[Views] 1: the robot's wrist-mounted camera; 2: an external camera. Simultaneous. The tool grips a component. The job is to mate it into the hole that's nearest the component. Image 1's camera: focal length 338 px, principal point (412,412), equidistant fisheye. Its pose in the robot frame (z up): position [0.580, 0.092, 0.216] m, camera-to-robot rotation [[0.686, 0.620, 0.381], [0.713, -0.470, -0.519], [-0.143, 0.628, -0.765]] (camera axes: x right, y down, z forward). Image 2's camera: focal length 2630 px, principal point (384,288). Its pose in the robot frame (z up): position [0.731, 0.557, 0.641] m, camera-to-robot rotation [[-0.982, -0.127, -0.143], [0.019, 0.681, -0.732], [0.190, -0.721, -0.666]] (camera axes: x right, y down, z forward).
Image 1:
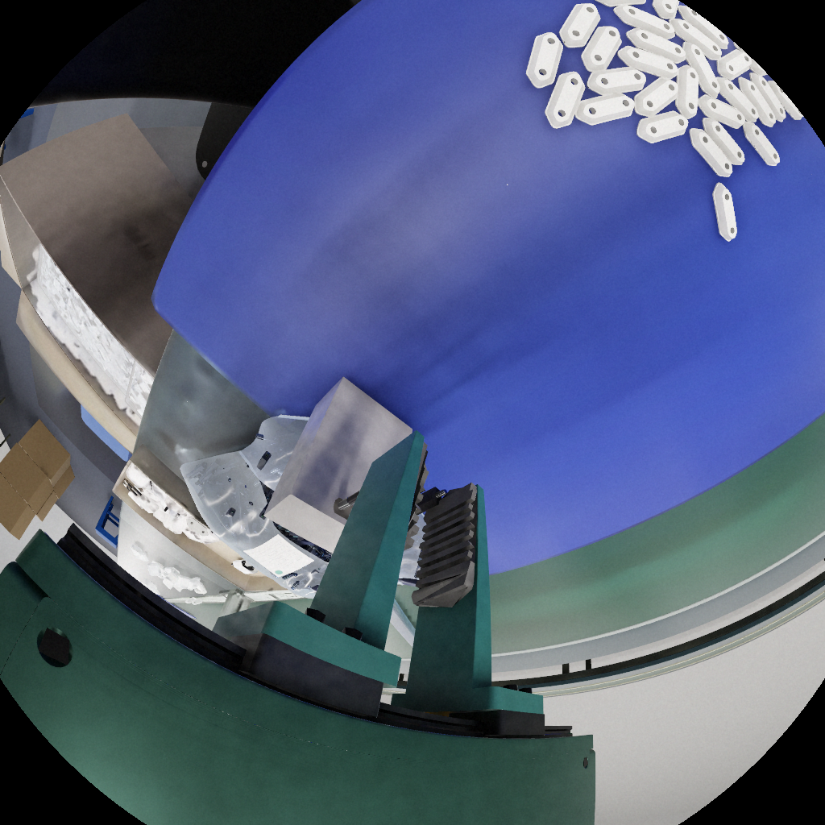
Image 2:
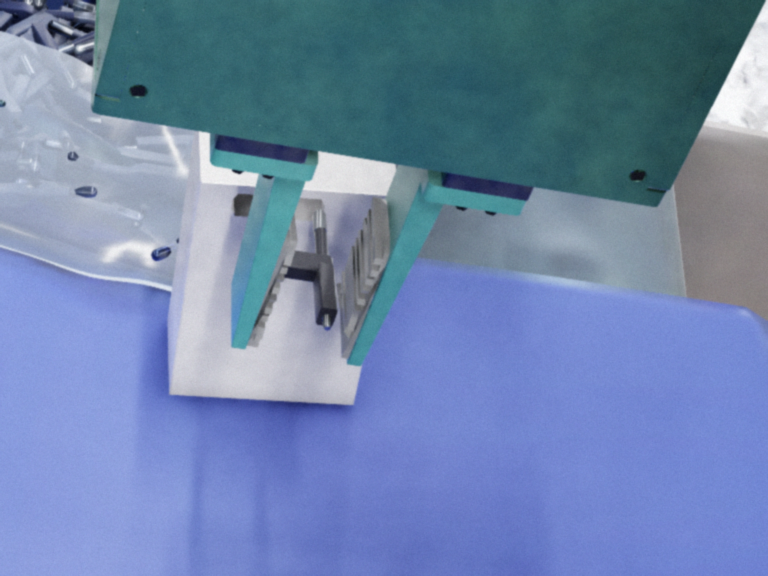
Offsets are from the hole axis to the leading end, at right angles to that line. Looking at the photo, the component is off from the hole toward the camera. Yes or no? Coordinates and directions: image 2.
Yes

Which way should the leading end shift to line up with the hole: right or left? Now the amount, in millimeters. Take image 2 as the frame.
left, 3.1 mm

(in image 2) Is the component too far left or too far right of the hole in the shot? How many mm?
Right, 3.1 mm

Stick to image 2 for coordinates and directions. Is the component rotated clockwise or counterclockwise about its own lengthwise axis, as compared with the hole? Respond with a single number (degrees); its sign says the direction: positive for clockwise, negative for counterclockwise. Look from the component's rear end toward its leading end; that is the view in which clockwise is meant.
+6.0

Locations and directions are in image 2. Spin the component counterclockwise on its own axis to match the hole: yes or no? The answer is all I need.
yes

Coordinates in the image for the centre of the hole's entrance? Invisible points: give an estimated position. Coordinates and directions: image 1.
(357,516)

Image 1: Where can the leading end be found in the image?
(355,517)

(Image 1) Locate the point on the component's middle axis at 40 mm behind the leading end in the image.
(412,487)

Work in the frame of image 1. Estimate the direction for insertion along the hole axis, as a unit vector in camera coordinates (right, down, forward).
[-0.67, 0.51, 0.54]

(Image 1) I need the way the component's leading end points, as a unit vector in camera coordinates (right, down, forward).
[-0.68, 0.51, 0.53]

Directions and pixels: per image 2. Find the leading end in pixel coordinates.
(288,207)

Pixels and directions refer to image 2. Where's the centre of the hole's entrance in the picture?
(277,207)

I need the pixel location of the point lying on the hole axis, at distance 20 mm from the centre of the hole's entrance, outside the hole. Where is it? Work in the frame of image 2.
(281,253)

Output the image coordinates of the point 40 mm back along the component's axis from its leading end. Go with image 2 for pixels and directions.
(294,300)

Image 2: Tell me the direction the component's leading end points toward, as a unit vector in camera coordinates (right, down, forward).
[-0.07, -0.69, 0.72]

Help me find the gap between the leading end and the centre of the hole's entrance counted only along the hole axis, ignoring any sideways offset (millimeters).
2.8 mm

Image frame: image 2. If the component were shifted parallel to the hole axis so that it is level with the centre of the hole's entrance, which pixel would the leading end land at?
(287,200)

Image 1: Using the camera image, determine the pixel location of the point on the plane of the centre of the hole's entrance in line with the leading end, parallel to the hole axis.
(351,519)

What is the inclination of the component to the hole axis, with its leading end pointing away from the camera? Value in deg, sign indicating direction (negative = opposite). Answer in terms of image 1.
-0.6

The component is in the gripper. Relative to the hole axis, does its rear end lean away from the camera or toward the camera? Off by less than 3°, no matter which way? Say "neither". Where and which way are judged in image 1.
neither
